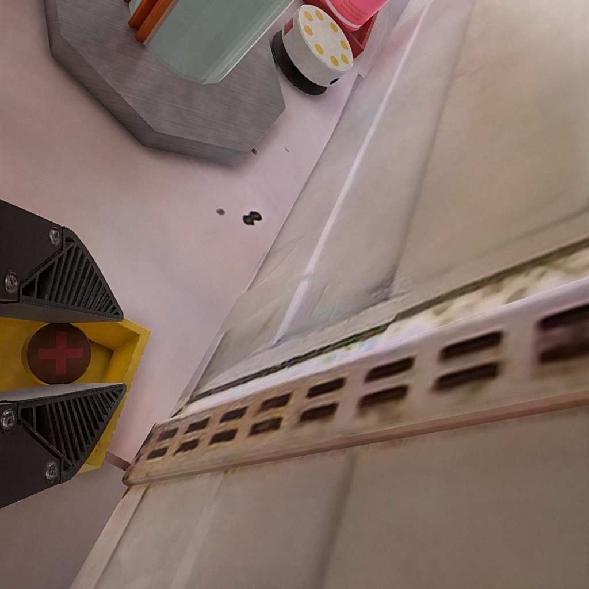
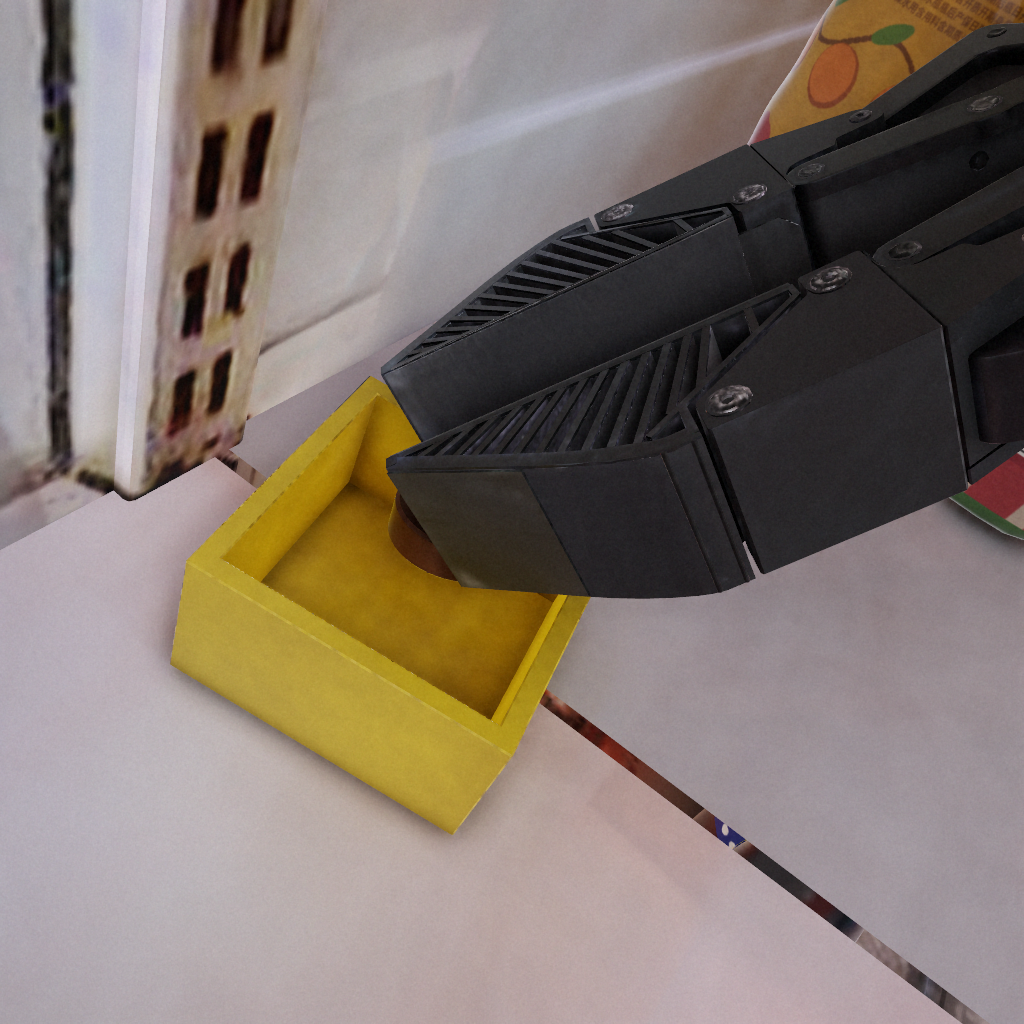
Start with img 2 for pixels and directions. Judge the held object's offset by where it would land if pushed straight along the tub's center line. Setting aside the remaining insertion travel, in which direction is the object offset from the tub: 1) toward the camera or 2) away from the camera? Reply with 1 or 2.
1
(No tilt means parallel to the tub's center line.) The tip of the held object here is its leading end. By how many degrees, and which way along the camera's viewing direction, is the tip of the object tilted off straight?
12° toward the camera
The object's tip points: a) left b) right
b
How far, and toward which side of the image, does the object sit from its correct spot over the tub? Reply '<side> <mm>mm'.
right 3.2mm
